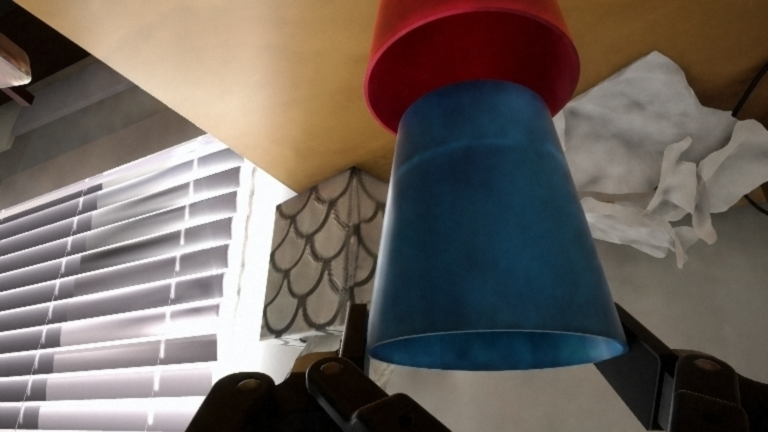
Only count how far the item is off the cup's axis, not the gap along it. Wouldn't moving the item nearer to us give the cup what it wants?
Yes
